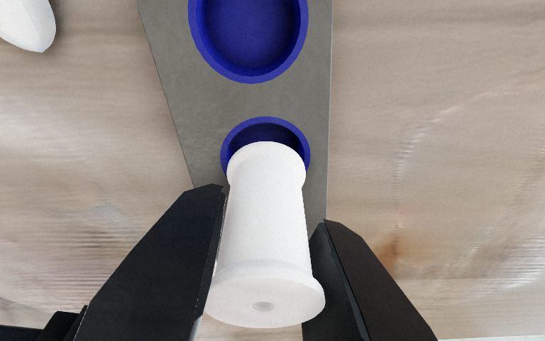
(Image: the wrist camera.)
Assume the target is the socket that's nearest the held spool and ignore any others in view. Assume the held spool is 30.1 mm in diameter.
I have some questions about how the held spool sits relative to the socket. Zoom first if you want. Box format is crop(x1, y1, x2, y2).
crop(100, 11, 430, 341)
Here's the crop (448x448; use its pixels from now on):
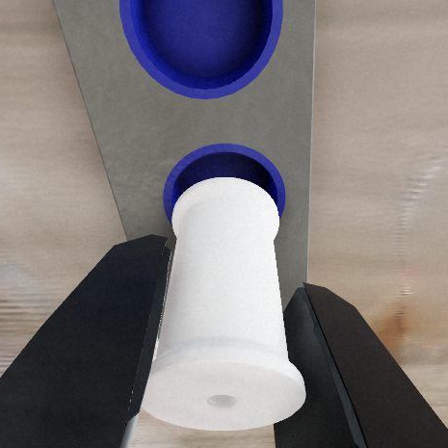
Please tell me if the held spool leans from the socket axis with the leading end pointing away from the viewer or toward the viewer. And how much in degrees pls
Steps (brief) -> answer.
If it were straight, the held spool would be seen about 32° from end-on
It's seen about 41° from end-on
Its back end leans 41 - 32 = 9° away from the viewer, so its leading end points toward the viewer
So: 9 degrees toward
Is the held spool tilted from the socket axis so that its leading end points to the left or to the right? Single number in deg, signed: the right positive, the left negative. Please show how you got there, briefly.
Leading end at [225, 220]
30 mm back along its center line: [223, 310]
If it were straight, that would be at [230, 295]
The difference has a component of 7.6 px to the left
At about 4.63 px/mm, that's 7.6 / 4.63 = 1.6 mm
Its back end leans asin(1.6 / 30) = 3° that way, so its leading end points to the right
So: 3
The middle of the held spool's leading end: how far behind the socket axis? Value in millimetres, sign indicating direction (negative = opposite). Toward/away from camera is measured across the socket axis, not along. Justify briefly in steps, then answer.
Leading end at [225, 220], socket at [224, 202]
Gap along the axis ≈ 3.5 mm
Pushed straight in, it lands at [225, 214]
Its miss has a component of 11.8 px away from the viewer
Scale that way ≈ 2.96 px/mm
Offset = 11.8 / 2.96 = 4.0 mm
So: 4.0
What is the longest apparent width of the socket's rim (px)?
106
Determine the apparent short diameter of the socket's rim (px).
93
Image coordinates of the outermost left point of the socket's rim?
[171, 205]
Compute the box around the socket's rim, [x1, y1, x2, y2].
[171, 152, 277, 245]
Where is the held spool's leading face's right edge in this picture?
[278, 219]
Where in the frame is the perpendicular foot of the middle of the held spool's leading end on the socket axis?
[225, 208]
